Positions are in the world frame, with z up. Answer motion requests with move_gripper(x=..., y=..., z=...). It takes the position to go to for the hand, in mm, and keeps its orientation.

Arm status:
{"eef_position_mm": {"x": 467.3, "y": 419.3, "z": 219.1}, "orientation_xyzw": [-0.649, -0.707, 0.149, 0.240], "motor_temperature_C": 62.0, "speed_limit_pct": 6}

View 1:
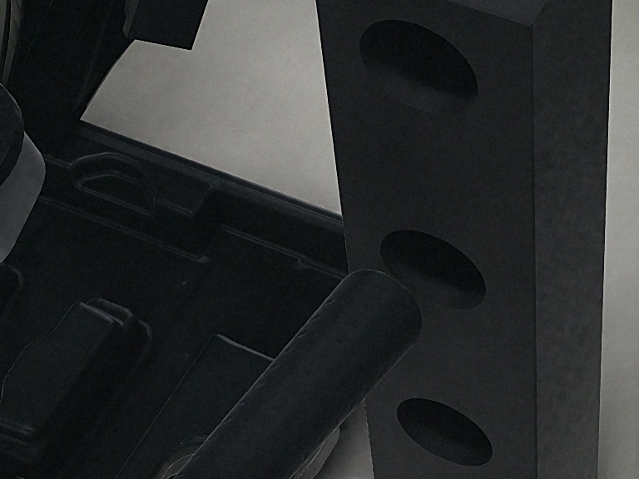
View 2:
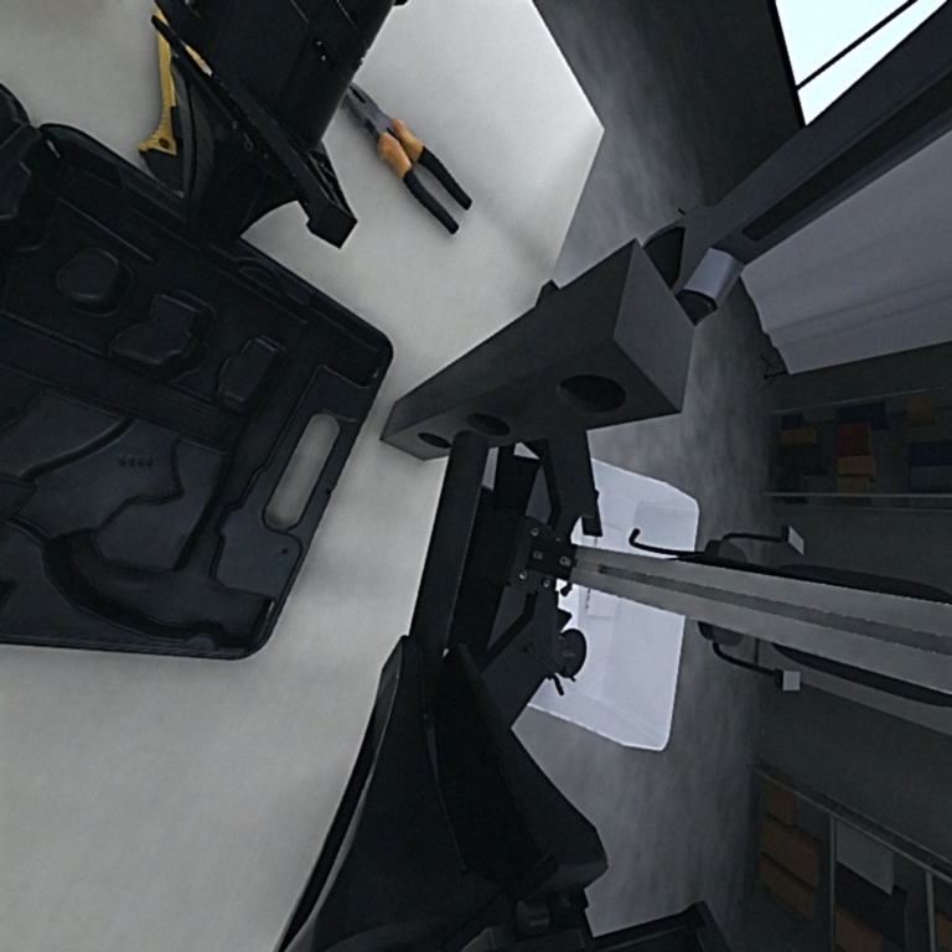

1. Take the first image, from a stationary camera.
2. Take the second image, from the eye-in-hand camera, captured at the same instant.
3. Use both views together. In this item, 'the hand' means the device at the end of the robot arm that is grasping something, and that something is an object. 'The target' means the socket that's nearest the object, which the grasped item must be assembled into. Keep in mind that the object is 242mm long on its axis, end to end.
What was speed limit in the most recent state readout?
6%

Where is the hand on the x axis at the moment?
467.3 mm

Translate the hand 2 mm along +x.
move_gripper(x=469.3, y=419.3, z=219.1)
